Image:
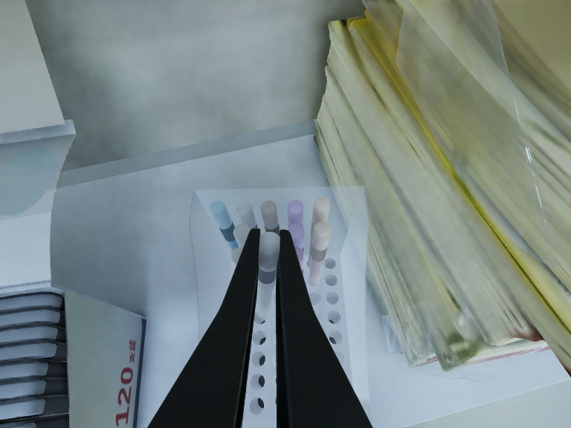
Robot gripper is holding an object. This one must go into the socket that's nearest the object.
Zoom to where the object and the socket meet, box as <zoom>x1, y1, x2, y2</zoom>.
<zoom>210, 260, 310, 360</zoom>
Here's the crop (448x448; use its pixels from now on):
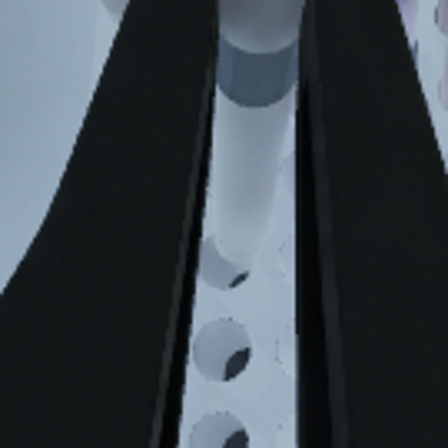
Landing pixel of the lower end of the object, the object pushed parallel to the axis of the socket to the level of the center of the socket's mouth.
[241, 240]
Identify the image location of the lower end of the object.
[240, 238]
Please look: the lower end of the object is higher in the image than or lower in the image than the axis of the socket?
Higher
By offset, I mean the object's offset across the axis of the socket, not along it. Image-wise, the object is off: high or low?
High
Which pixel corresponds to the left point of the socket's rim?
[195, 259]
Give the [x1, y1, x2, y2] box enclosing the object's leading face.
[214, 211, 266, 265]
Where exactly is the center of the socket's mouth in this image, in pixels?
[224, 259]
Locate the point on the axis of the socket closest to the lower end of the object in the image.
[223, 257]
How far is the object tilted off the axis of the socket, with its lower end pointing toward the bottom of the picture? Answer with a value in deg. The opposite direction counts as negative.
0
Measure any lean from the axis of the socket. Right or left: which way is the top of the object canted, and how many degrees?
Right, 7 degrees
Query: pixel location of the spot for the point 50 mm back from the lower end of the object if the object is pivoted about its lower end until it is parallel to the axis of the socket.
[199, 167]
